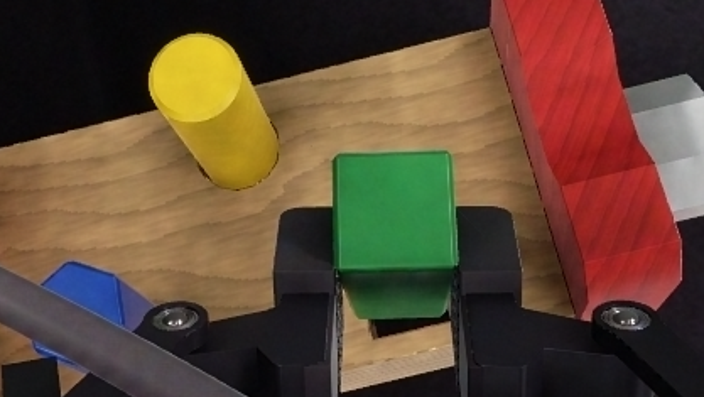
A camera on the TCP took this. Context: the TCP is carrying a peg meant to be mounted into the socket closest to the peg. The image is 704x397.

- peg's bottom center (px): (397, 272)
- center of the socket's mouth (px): (403, 288)
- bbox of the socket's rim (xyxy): [353, 237, 455, 339]
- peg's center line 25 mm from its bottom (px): (396, 247)
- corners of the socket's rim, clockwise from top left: (353, 257), (434, 237), (455, 319), (372, 339)
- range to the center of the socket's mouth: 22.7 cm
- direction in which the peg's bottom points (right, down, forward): [0.07, 0.31, 0.95]
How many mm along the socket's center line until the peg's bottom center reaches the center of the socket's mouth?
Hard to tell when looking along the axis: roughly 6 to 30 mm. A look from the side would help.
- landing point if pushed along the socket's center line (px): (405, 299)
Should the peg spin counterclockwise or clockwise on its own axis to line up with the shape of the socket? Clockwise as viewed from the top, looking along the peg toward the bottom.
counterclockwise
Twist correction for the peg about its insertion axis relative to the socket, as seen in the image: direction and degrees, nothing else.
counterclockwise 12°
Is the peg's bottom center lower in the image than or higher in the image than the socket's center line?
lower
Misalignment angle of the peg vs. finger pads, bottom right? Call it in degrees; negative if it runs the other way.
0
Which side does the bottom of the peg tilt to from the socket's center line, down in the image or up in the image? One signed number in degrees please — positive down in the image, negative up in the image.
-3
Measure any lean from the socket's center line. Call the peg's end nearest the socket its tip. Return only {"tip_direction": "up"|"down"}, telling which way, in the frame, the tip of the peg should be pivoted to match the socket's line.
{"tip_direction": "down"}
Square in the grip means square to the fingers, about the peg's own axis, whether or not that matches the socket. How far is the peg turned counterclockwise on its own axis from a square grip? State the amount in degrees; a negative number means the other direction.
+1
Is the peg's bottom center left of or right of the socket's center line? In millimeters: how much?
0.3 mm right
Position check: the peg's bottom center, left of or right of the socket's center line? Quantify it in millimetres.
0.3 mm right
